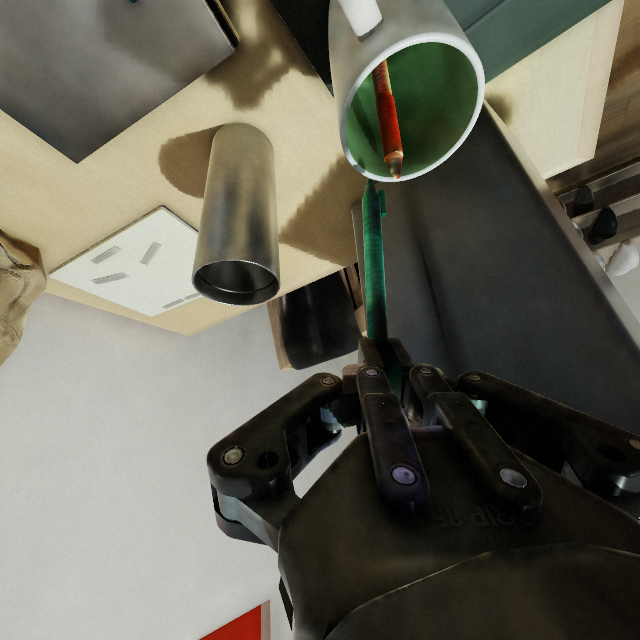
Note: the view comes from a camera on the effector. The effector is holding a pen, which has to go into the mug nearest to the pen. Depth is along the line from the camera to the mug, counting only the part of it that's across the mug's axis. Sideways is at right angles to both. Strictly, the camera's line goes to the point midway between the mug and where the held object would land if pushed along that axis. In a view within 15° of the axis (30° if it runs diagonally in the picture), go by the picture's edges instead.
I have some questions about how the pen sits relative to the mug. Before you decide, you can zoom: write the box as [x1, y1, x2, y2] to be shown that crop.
[260, 0, 610, 350]
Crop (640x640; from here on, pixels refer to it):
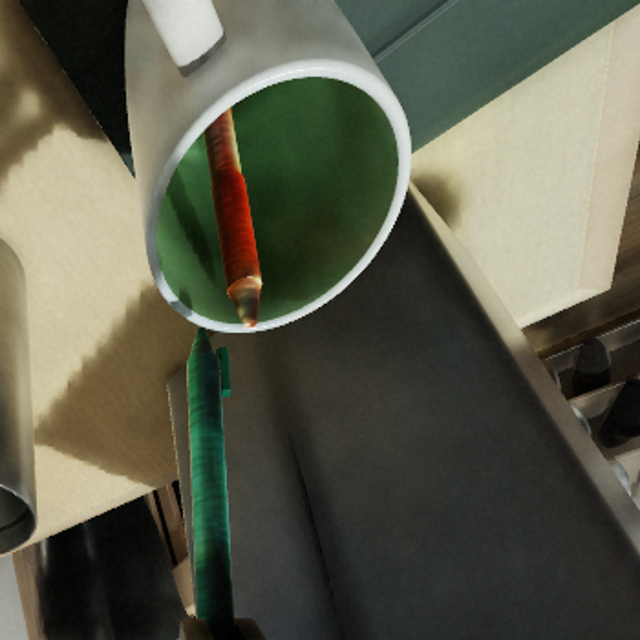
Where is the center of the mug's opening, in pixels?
(272, 226)
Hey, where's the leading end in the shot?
(201, 329)
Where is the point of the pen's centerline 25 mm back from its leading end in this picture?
(204, 389)
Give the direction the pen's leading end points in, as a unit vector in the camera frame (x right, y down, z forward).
[0.00, -0.97, 0.25]
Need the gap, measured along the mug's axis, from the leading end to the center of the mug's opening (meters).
0.015
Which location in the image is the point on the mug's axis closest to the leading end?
(282, 254)
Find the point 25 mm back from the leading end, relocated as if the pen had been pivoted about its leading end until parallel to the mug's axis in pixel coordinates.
(212, 380)
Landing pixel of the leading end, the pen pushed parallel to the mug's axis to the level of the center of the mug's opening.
(195, 302)
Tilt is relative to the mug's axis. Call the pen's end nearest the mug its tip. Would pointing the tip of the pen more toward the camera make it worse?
Yes
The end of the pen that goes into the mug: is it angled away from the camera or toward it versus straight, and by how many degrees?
Toward the camera, 8°
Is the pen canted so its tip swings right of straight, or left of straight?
Right
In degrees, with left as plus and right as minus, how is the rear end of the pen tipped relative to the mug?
+8°
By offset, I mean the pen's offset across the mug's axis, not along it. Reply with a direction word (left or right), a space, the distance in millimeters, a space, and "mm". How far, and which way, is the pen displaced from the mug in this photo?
left 31 mm
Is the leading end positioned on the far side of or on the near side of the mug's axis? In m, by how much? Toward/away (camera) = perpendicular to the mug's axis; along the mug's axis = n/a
0.015 m to the far side
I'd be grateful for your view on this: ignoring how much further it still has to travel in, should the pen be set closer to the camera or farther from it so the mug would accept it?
closer
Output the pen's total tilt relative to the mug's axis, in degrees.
12
